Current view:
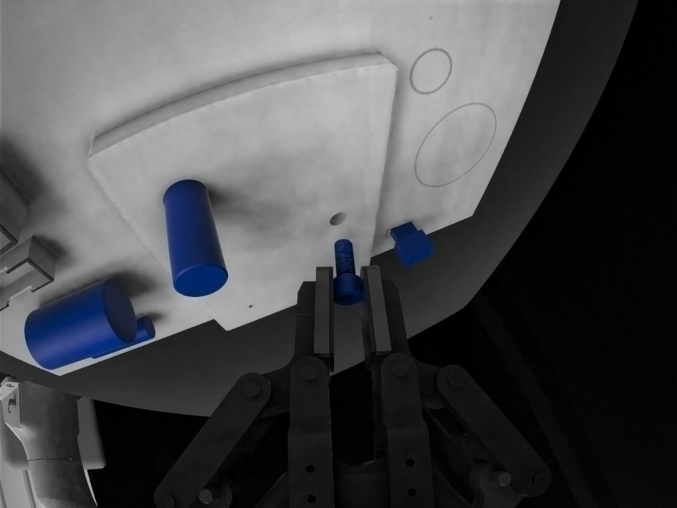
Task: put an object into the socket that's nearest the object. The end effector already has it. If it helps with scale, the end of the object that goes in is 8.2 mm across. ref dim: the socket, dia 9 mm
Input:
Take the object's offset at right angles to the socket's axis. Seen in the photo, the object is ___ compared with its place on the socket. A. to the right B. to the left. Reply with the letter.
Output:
B
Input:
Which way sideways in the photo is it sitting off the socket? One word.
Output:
left
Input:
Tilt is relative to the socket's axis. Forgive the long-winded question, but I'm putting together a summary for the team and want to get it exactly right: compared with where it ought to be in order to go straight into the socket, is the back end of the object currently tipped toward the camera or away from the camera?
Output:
Toward
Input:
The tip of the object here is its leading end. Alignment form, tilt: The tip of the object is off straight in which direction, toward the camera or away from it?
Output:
The tip is off straight by 12° away from the camera.
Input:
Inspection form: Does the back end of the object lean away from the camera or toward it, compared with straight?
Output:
The back end leans 12° toward the camera.
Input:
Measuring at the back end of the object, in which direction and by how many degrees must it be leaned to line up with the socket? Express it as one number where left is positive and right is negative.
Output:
-18°
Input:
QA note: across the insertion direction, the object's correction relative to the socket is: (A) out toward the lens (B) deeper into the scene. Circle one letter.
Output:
B
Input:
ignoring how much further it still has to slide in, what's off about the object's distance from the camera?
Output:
it's too close
